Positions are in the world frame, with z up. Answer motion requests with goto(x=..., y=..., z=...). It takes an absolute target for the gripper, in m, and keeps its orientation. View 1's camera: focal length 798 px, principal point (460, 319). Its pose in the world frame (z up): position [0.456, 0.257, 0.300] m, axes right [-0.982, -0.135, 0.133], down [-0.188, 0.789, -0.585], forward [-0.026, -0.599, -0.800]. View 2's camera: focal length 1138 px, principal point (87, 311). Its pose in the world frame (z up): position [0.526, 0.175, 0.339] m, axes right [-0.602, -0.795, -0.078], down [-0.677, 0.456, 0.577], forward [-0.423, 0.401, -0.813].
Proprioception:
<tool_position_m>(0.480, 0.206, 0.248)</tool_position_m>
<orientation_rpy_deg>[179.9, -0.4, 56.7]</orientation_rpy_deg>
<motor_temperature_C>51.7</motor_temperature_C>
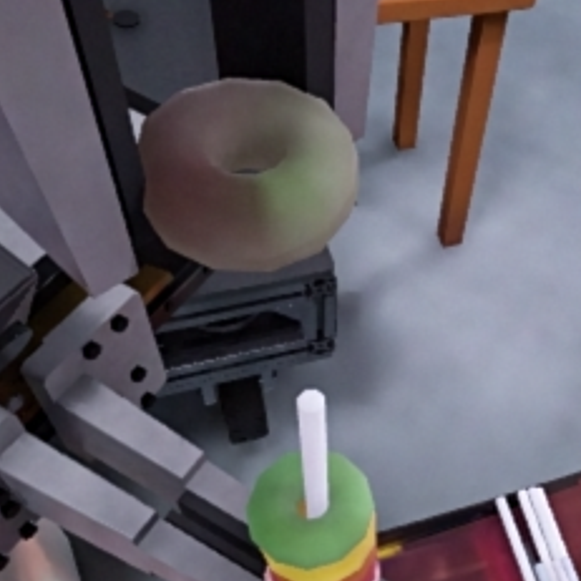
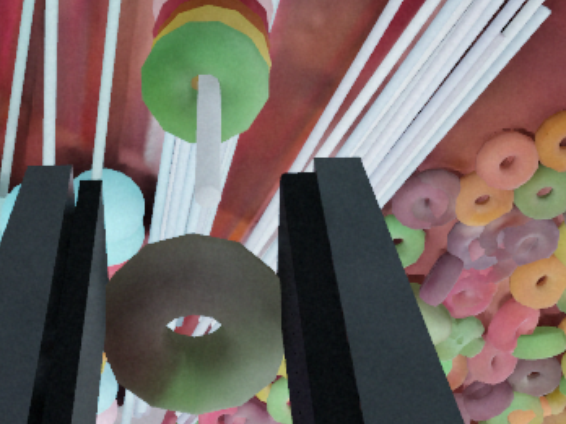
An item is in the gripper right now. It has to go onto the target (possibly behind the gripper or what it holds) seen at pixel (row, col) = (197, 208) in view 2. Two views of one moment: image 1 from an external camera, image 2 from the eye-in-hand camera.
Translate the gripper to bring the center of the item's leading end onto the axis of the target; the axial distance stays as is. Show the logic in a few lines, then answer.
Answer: Now at (0.480, 0.206, 0.248)
Move by (-0.005, 0.001, 0.000)
x: 0.480 - 0.005 = 0.475
y: 0.206 + 0.001 = 0.207
z: 0.248 + 0.000 = 0.248
Answer: goto(x=0.475, y=0.207, z=0.248)
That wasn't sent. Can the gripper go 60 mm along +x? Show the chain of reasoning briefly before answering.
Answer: Now at (0.480, 0.206, 0.248)
Move by (0.060, 0.000, 0.000)
x: 0.480 + 0.060 = 0.540
y: 0.206 + 0.000 = 0.206
z: 0.248 + 0.000 = 0.248
Answer: goto(x=0.540, y=0.206, z=0.248)
